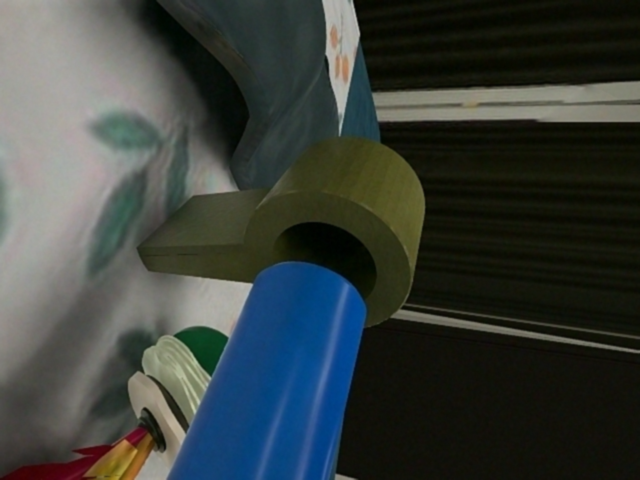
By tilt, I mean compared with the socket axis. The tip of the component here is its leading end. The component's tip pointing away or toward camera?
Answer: toward

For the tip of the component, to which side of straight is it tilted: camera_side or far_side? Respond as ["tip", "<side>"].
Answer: ["tip", "camera_side"]

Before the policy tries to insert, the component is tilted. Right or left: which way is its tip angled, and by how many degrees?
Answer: Left, 5 degrees
